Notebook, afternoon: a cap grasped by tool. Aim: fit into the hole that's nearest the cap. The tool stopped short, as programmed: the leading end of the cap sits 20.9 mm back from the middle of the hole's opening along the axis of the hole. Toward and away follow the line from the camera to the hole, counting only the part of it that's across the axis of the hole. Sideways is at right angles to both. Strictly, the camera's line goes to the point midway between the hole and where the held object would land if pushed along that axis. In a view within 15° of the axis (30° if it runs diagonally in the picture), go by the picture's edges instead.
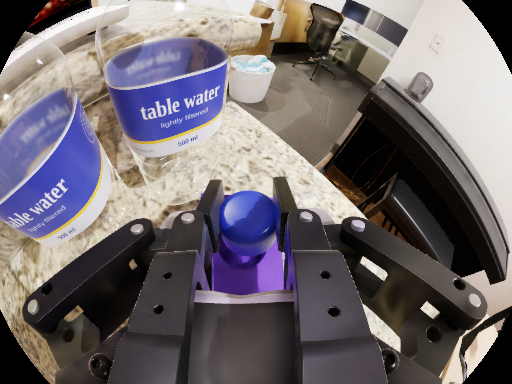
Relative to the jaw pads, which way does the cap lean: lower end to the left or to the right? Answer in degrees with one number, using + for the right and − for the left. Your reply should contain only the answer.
0.3
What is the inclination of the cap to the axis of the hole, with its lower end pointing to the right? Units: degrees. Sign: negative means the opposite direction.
14.5
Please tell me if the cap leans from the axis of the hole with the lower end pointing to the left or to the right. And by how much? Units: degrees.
right, 14.5 degrees
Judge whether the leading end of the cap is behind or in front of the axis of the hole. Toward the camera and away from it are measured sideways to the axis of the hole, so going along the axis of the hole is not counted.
behind
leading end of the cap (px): (249, 230)
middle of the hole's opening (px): (242, 244)
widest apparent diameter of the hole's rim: 50 px
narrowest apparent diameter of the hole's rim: 47 px
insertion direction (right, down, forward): [-0.19, 0.49, 0.85]
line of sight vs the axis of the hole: 16.1 degrees
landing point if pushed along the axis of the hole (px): (244, 240)
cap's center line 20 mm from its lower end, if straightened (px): (256, 217)
